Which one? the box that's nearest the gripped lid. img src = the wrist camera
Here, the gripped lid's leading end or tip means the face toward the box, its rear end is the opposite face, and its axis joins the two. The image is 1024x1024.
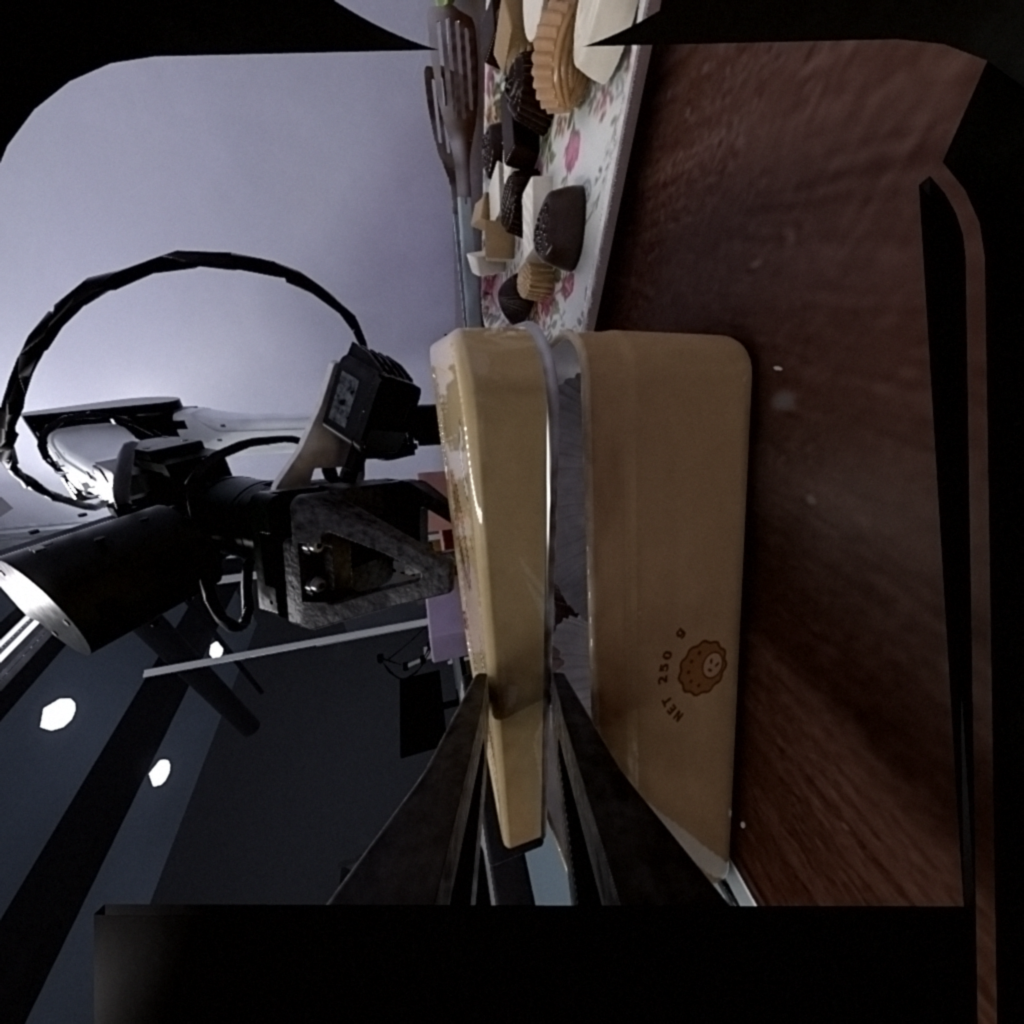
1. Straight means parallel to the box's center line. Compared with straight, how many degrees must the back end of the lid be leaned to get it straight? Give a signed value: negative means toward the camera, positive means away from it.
-2.9°
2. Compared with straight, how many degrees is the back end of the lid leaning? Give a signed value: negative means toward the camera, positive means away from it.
+2.9°
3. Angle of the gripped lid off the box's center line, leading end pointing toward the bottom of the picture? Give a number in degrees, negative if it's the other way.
-1.3
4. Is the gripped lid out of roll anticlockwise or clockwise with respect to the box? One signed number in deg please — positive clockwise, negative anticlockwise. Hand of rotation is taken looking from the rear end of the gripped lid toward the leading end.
17.0
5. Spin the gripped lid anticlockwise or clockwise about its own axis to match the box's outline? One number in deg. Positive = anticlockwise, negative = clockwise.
17.0
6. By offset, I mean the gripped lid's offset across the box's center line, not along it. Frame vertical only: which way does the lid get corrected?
Toward the bottom
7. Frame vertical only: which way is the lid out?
Toward the top
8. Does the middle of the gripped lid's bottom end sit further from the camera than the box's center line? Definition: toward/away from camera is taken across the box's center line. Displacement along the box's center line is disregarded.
yes
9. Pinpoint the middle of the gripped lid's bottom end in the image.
(502, 580)
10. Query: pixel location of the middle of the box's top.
(525, 606)
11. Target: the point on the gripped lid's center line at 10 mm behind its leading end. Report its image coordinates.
(480, 584)
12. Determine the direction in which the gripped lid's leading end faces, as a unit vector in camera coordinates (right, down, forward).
[0.97, -0.14, 0.22]
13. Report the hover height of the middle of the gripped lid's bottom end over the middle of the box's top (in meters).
0.007
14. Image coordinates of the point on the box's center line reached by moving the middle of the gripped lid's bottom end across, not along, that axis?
(509, 609)
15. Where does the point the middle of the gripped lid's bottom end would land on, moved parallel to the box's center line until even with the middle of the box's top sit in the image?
(517, 578)
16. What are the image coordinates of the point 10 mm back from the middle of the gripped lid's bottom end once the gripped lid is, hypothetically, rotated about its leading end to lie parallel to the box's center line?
(480, 584)
